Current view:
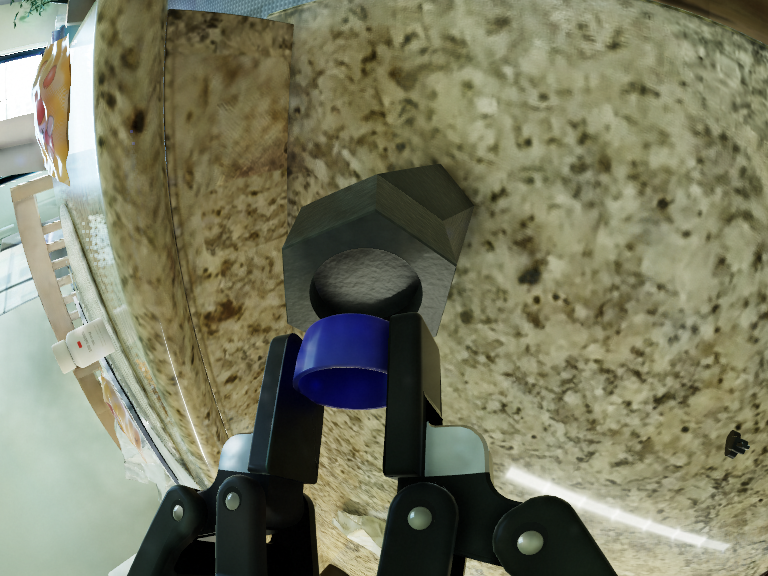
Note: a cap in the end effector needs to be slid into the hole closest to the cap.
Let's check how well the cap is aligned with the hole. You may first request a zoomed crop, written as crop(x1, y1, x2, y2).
crop(280, 180, 500, 400)
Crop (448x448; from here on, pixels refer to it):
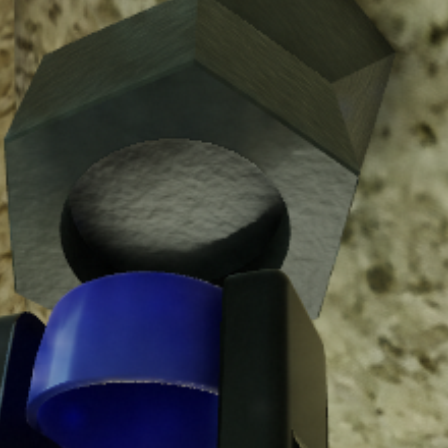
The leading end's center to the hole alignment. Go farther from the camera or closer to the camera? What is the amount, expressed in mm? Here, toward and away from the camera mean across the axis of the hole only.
0.3 mm closer
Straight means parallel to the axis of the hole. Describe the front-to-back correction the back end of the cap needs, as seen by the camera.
Leaning toward the camera
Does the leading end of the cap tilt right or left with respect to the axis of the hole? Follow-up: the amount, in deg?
0.0°
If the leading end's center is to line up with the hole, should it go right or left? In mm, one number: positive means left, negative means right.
-2.0
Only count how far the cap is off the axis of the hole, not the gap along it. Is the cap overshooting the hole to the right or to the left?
left
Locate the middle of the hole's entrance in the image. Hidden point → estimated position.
(174, 239)
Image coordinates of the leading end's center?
(154, 325)
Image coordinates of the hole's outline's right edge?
(290, 248)
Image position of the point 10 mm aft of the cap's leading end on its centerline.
(149, 393)
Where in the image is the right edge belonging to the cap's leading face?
(260, 331)
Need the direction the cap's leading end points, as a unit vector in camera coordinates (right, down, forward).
[0.02, -0.79, 0.62]
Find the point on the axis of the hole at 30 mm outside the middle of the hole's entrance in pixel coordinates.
(165, 395)
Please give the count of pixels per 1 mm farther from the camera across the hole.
5.1
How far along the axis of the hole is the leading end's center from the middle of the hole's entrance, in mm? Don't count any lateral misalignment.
17.9 mm
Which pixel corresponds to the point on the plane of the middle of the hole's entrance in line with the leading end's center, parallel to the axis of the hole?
(161, 240)
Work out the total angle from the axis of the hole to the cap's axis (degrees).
14.5
